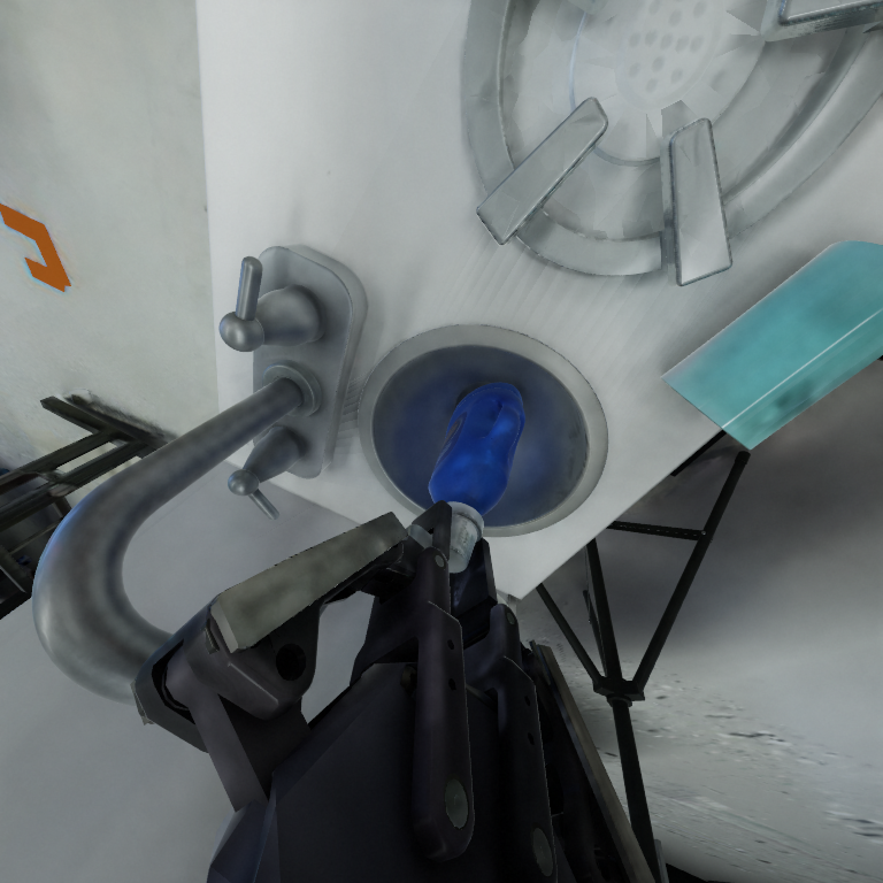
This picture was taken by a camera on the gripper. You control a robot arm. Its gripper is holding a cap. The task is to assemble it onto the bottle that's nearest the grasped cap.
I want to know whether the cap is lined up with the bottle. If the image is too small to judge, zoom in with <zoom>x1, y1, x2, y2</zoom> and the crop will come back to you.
<zoom>400, 460, 520, 580</zoom>
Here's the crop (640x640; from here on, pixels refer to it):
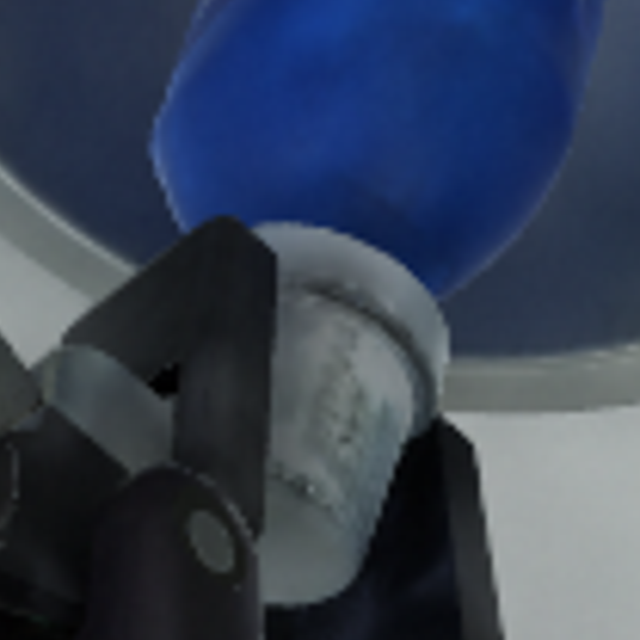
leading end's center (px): x=316, y=319
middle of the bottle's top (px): x=340, y=250
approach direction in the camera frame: [0.24, -0.54, 0.81]
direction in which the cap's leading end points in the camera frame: [0.28, -0.55, 0.79]
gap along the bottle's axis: 0.012 m
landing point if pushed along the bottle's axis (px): x=339, y=229
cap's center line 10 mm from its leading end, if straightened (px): x=294, y=401

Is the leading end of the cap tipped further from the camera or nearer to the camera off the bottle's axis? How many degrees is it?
1.9° nearer

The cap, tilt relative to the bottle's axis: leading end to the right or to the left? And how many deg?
2.1° right

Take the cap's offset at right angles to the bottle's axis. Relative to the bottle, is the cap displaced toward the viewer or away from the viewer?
Toward the viewer

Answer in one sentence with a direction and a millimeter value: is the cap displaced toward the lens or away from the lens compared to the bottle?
It is displaced 3 mm toward the lens.
